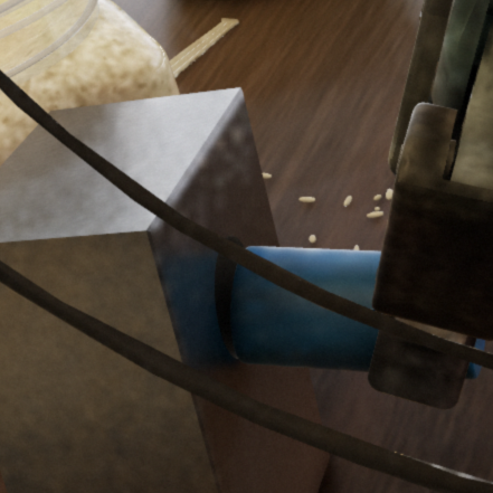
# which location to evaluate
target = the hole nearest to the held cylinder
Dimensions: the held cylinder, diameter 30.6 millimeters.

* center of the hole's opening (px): (235, 296)
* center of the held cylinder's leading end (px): (245, 304)
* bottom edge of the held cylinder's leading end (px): (242, 363)
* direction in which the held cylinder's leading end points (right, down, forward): [-0.93, -0.03, 0.37]
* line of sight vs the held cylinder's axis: 74.8°
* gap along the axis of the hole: 2.4 mm
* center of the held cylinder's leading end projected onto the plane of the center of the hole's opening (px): (236, 305)
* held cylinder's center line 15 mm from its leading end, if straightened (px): (301, 301)
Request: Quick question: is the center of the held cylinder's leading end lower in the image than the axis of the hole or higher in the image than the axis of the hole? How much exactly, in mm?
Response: lower, 2.1 mm
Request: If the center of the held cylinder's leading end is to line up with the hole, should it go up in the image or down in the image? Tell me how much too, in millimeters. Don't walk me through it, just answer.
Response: up, 2.1 mm
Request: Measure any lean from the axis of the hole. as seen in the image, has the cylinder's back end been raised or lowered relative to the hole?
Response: it's been lowered.
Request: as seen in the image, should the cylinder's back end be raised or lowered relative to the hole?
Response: it should be raised.
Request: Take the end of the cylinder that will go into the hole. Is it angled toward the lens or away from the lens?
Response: Toward the lens
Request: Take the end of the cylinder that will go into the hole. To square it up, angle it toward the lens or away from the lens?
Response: Away from the lens
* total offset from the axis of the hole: 2.2 mm
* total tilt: 7.4°
